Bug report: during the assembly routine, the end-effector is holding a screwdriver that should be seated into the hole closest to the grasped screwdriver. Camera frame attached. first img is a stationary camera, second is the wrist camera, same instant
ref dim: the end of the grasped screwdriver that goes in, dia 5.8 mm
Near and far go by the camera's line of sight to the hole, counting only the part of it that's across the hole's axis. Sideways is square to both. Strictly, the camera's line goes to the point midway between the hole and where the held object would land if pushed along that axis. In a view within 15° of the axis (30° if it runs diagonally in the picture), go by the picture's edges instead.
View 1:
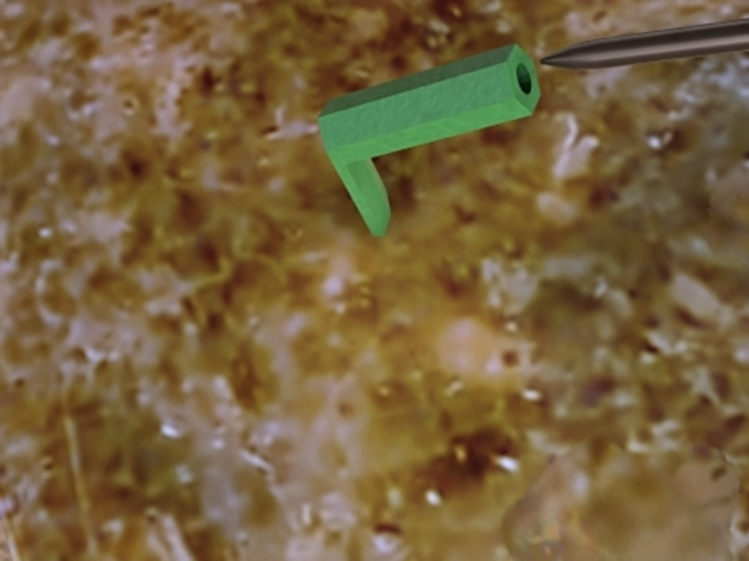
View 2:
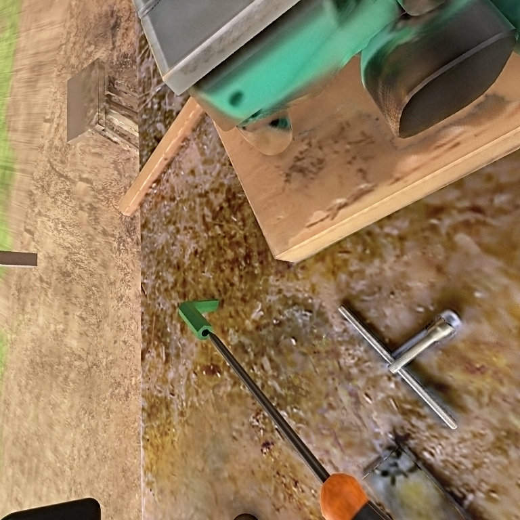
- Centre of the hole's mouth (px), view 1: [524, 78]
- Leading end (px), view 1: [541, 61]
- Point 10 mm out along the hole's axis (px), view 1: [570, 65]
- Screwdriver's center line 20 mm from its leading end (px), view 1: [639, 48]
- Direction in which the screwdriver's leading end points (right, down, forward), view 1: [-0.87, 0.03, 0.50]
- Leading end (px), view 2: [208, 331]
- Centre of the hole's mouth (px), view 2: [205, 332]
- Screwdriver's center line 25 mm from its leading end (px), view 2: [224, 351]
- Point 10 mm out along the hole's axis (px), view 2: [210, 339]
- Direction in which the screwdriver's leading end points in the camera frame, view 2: [-0.59, -0.41, 0.70]
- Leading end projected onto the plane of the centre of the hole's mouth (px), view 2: [206, 329]
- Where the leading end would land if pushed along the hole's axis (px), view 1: [524, 66]
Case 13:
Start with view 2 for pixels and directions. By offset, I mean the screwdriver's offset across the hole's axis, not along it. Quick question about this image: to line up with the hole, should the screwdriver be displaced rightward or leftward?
It should be displaced leftward.
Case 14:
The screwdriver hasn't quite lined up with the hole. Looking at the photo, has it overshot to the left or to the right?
It has overshot to the right.
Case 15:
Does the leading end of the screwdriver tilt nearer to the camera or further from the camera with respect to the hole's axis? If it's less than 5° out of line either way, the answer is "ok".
Nearer
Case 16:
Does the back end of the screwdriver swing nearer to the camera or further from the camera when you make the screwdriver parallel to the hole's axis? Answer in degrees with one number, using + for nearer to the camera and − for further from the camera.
8.2
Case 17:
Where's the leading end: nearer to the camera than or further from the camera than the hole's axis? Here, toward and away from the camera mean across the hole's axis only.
Nearer
